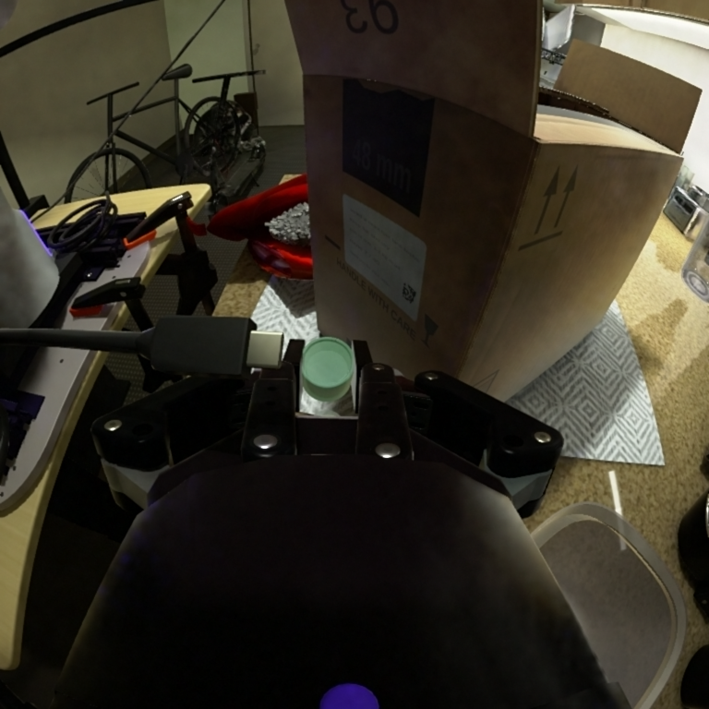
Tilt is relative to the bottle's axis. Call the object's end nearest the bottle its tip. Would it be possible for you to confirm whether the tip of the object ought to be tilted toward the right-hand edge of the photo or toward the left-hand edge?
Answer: It ought to be tilted toward the right-hand edge.
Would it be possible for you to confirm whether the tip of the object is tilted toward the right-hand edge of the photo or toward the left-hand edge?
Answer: It is tilted toward the left-hand edge.
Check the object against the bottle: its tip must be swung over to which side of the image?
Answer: Right
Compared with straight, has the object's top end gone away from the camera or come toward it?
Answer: Toward
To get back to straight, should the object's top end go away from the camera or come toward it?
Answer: Away
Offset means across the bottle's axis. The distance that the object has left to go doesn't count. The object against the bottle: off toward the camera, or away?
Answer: away
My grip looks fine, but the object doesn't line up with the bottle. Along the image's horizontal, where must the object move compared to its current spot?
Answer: To the left of it.
